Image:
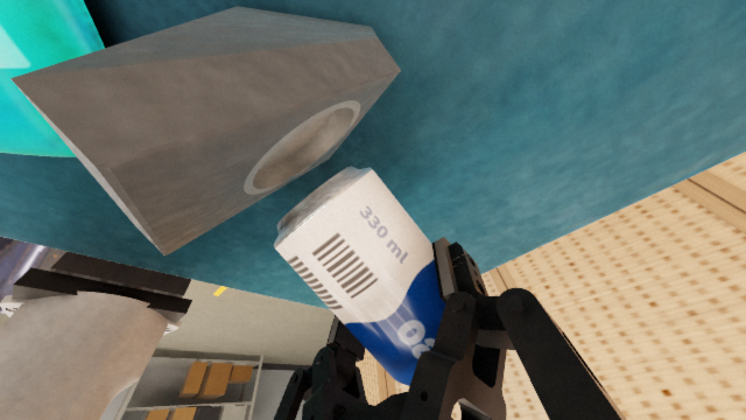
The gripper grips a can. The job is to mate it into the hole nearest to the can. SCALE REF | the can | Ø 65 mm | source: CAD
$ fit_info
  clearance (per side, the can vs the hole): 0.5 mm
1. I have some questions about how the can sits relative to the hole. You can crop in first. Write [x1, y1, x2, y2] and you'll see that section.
[70, 0, 490, 420]
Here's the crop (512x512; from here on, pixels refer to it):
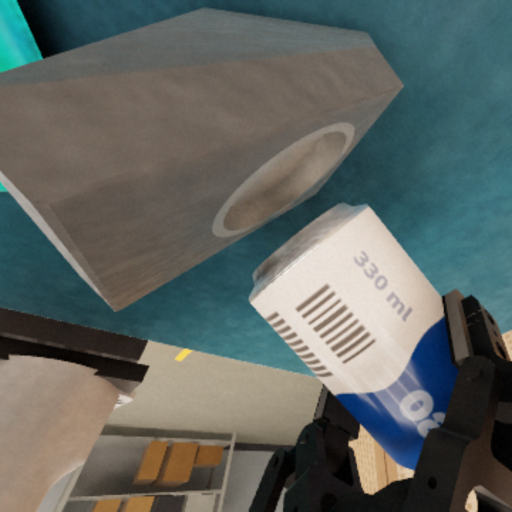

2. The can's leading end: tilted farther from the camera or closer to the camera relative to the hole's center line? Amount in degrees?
0°

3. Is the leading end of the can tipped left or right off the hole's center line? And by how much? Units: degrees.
0°

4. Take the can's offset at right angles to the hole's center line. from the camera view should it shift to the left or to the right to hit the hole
to the right

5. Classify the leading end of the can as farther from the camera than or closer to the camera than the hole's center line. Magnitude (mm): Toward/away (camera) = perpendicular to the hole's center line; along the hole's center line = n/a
Unclear from this view: probably between 7.0 mm closer and 4.0 mm farther. A closer look or another angle would help.
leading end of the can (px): [299, 238]
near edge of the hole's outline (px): [276, 161]
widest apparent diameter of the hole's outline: 151 px
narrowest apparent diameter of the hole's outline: 41 px
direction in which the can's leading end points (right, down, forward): [-0.63, -0.77, -0.12]
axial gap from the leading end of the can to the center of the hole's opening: 21.9 mm
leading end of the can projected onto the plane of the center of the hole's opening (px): [266, 198]
